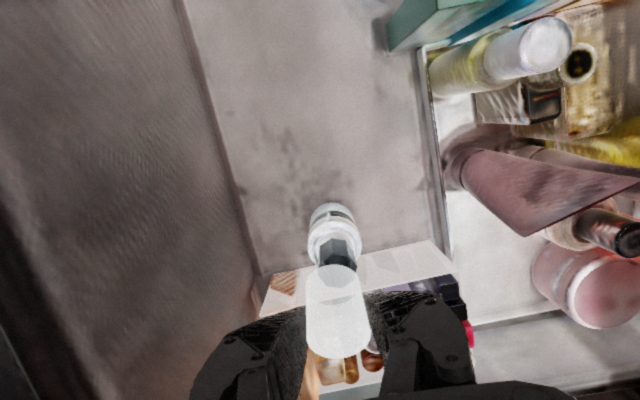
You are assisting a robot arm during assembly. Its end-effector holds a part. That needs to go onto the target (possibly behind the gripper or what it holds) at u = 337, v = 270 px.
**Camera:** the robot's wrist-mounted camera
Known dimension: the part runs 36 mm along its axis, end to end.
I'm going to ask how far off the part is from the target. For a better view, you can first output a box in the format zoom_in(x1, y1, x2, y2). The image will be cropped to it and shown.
zoom_in(280, 240, 420, 380)
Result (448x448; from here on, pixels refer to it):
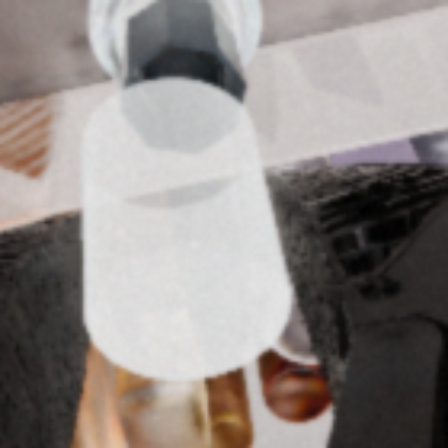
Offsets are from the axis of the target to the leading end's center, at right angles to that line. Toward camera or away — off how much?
2.6 mm toward the camera.
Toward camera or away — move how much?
2.6 mm away from the camera.
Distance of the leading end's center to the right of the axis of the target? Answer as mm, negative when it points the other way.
-3.7
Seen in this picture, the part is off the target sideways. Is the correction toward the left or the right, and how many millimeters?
Toward the right, 3.7 mm
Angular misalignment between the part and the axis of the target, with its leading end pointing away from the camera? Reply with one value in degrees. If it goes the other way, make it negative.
-15
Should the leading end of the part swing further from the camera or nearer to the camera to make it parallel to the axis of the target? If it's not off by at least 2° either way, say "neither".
Further
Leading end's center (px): (168, 145)
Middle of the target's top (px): (183, 98)
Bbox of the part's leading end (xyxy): [81, 78, 254, 207]
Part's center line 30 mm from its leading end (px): (184, 284)
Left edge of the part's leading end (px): (81, 155)
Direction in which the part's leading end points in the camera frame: [-0.05, -0.48, 0.87]
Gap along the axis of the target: 23.0 mm
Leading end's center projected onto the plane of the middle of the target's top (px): (163, 87)
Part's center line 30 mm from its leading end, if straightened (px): (175, 246)
